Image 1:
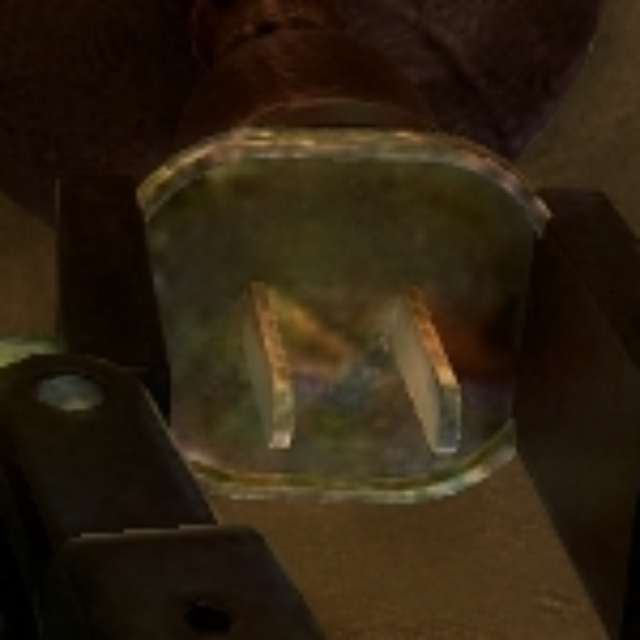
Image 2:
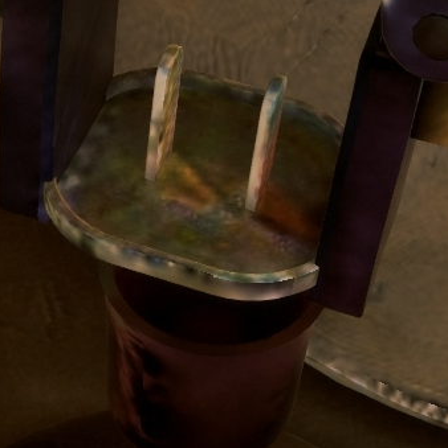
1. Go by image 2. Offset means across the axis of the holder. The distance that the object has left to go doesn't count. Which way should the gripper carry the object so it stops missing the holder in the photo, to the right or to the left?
It should carry it to the right.
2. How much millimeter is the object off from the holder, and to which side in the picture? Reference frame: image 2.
2.3 mm to the left
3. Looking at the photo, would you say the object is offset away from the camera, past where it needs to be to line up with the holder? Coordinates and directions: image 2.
Yes
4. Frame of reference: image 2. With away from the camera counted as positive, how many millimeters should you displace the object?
-1.2 mm
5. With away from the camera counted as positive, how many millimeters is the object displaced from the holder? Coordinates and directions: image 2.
1.2 mm
